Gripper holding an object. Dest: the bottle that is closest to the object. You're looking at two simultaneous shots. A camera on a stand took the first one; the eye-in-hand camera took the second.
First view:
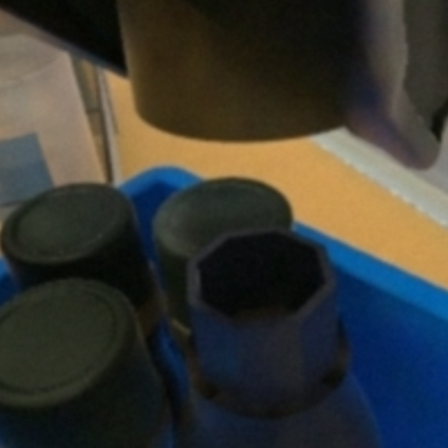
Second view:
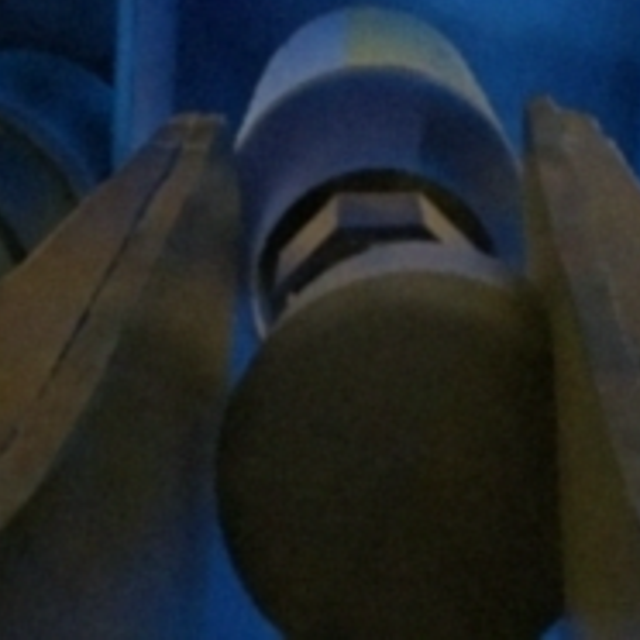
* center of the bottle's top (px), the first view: (258, 273)
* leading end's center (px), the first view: (261, 93)
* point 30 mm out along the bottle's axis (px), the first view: (237, 64)
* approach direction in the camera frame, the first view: [0.11, 0.79, 0.61]
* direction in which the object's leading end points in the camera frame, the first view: [0.09, 0.86, 0.51]
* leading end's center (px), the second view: (420, 420)
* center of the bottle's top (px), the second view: (381, 333)
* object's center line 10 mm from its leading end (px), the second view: (417, 449)
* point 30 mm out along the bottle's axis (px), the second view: (388, 440)
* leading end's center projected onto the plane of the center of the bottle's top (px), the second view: (409, 327)
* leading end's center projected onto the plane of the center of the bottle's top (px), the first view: (276, 278)
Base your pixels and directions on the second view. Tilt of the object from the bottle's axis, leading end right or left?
right
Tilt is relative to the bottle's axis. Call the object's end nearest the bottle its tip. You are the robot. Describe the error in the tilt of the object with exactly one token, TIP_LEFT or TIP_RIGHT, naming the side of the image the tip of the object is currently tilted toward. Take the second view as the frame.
TIP_RIGHT
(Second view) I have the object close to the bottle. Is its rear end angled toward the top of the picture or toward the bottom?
Top
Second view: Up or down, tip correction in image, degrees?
Up 6°
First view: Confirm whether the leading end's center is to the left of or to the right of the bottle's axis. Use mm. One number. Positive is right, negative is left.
2.3
